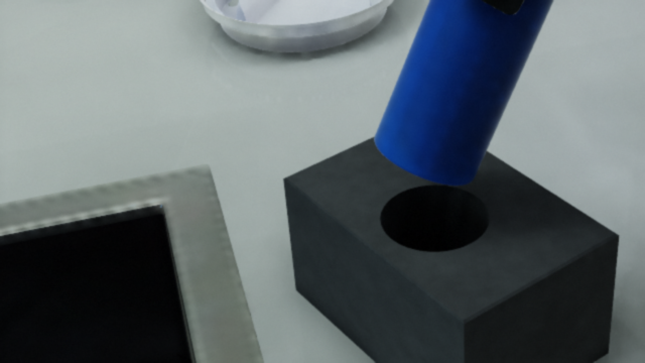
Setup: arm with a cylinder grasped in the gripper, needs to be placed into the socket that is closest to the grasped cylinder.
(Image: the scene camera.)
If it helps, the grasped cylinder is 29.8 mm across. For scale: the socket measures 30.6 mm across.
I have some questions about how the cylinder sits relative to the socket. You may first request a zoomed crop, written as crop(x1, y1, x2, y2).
crop(270, 0, 610, 340)
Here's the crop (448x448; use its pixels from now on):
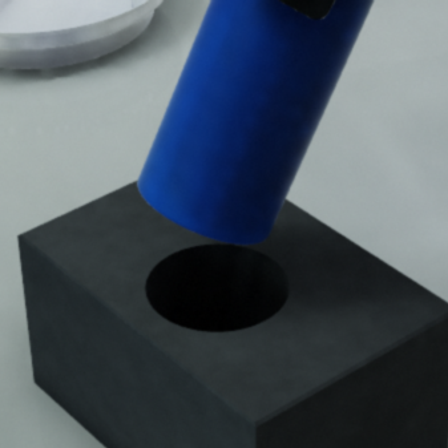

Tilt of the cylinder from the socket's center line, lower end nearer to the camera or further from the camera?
nearer

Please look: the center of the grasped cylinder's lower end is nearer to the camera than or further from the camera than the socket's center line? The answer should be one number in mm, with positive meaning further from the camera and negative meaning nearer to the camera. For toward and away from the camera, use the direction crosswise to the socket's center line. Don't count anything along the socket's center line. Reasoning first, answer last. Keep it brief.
Lower end at (202, 208), socket at (217, 286)
Gap along the axis ≈ 17.2 mm
Pushed straight in, it lands at (204, 274)
Its miss has a component of 12.5 px further from the camera
Scale that way ≈ 2.85 px/mm
Offset = 12.5 / 2.85 = 4.4 mm
Answer: 4.4

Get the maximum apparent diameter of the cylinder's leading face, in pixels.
142

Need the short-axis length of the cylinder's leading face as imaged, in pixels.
50

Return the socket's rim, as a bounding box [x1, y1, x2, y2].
[145, 244, 289, 331]

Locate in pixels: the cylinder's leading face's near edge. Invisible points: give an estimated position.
(209, 239)

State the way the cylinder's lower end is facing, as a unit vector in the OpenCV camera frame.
[-0.34, 0.85, 0.40]

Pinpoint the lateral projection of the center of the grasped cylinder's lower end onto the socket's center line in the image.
(215, 220)

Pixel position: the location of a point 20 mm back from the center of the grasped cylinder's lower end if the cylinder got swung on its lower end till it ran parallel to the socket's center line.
(200, 127)
